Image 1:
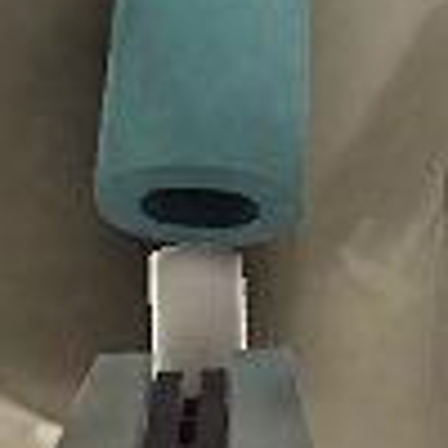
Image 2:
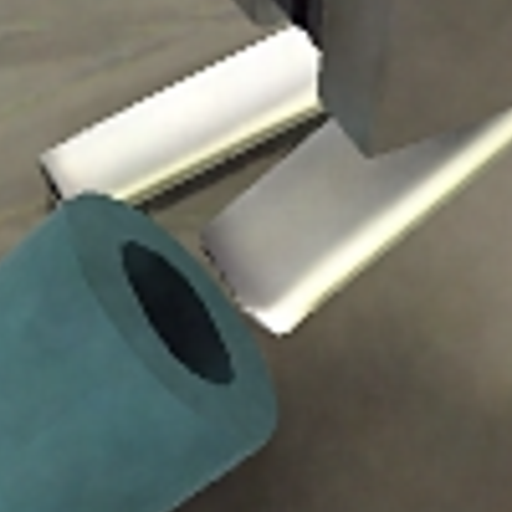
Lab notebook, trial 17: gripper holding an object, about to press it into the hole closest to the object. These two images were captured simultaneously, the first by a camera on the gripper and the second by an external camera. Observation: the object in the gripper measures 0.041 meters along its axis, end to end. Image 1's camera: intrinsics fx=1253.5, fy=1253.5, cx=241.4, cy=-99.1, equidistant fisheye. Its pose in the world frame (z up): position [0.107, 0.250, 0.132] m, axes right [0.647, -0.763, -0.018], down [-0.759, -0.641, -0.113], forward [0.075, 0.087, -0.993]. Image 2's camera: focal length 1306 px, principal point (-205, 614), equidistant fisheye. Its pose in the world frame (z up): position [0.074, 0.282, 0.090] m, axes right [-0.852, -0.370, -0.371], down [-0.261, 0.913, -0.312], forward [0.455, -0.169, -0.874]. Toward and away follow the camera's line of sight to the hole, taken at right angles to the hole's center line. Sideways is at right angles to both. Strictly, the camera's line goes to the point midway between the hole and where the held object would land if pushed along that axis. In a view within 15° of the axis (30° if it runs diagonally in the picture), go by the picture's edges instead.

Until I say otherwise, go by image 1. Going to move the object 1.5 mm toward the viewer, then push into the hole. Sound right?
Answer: Not yet. Swing the object's rear end 6 degrees to the left and 6 degrees toward the viewer, pivoting on its leading end. Then make that move, and guide it straight in.
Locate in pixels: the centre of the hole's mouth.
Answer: (199, 208)
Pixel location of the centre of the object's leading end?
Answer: (195, 252)
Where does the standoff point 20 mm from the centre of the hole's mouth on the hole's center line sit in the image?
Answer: (184, 432)
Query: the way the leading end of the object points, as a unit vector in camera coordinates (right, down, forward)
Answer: [-0.05, -0.85, 0.52]
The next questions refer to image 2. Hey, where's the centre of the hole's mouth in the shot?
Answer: (177, 312)
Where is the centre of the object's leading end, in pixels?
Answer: (236, 285)
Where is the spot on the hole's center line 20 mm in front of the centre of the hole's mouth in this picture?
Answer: (440, 101)
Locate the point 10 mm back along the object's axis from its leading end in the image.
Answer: (365, 178)
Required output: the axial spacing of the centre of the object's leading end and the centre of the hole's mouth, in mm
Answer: 3.5
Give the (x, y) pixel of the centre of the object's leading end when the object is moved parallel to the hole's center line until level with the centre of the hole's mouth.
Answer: (193, 320)
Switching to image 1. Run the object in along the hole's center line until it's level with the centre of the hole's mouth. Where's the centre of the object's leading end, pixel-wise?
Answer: (198, 215)
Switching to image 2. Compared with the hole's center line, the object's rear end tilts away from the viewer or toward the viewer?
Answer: away
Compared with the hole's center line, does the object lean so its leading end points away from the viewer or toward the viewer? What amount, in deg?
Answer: 8 degrees toward
